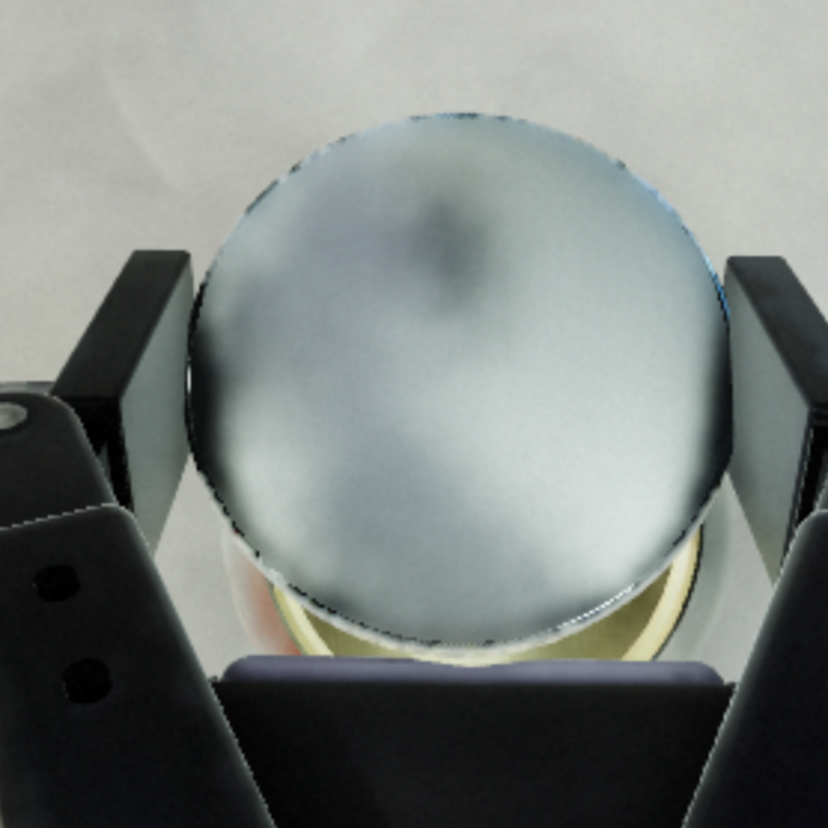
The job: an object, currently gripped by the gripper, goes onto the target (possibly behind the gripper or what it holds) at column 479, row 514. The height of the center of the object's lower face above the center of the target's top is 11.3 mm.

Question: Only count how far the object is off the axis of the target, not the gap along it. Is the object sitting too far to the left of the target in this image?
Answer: Yes

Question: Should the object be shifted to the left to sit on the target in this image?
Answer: No

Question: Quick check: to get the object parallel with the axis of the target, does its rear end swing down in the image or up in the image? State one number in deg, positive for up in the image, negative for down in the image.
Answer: -7

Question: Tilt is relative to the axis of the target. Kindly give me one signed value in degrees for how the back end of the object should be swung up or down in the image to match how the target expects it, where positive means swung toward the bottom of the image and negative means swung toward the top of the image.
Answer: +7°
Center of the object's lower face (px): (459, 391)
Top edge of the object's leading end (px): (458, 152)
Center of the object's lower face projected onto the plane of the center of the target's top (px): (459, 400)
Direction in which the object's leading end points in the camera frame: [0.00, 0.25, 0.97]

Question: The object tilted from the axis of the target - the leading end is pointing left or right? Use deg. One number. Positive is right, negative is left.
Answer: -1

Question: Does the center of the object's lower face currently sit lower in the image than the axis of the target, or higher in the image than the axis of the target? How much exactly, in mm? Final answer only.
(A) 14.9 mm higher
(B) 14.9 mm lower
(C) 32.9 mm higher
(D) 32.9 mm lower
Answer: A

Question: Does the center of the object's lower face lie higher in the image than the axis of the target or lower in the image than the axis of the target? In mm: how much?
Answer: Higher, 14.9 mm
